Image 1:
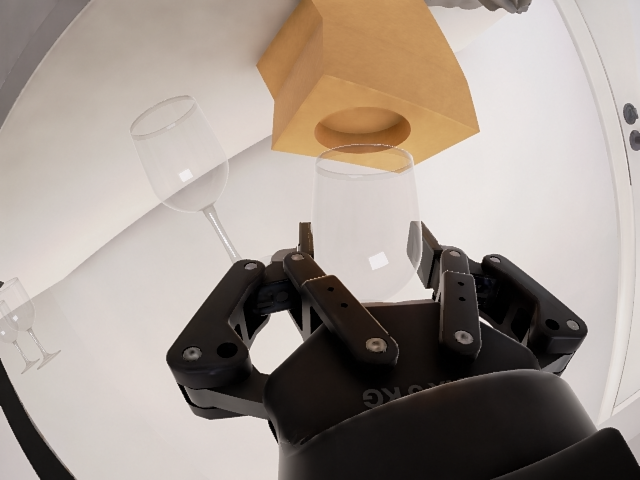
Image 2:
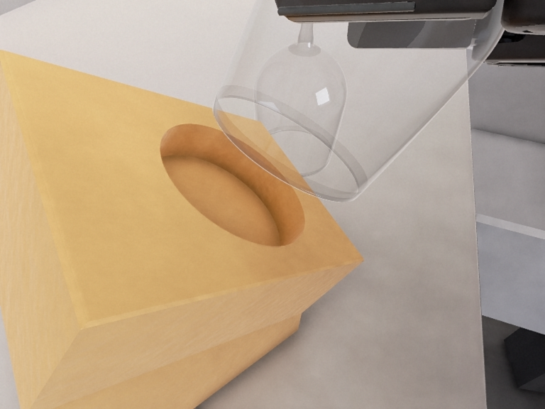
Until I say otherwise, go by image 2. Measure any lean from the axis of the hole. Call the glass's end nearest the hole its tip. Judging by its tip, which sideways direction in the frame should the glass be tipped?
Left

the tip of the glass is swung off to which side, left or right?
right

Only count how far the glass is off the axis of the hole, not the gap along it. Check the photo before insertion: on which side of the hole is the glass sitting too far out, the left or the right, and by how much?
The right, 6 mm
